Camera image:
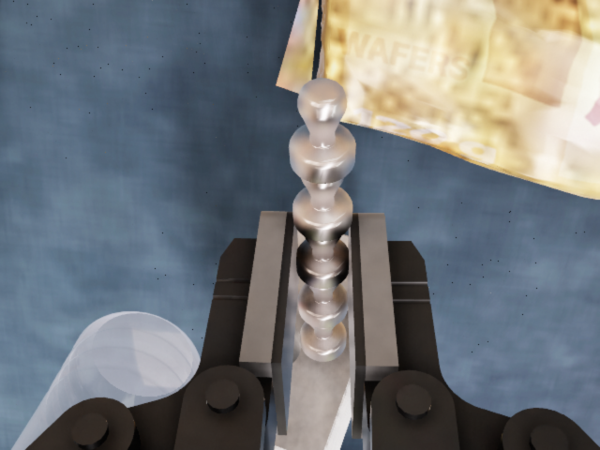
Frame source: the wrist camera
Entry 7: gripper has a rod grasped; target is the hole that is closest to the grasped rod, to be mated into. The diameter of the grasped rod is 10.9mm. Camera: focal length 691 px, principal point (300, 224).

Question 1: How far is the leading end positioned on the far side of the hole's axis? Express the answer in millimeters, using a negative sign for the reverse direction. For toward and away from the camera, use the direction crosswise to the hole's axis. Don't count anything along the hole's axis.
-4.8

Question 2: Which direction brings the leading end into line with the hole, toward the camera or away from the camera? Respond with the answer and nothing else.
away

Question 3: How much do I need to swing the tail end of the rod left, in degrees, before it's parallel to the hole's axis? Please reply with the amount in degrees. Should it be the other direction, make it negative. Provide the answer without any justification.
1

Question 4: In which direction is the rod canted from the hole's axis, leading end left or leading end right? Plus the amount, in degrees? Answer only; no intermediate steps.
1° left

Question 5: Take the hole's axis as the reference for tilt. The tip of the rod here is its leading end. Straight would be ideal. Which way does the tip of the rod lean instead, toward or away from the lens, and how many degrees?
Toward the lens, 8°

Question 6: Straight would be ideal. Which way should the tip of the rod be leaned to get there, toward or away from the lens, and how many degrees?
Away from the lens, 8°
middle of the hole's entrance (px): (273, 343)
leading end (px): (323, 342)
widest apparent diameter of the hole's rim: 56 px
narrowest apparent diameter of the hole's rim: 52 px
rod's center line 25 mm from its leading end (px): (322, 285)
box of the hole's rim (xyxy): [246, 318, 301, 370]
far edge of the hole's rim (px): (271, 318)
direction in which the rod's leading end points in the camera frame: [0.03, 0.62, 0.79]
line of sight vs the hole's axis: 21°
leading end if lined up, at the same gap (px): (271, 328)
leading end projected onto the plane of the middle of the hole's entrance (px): (323, 356)
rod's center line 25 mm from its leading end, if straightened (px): (322, 299)
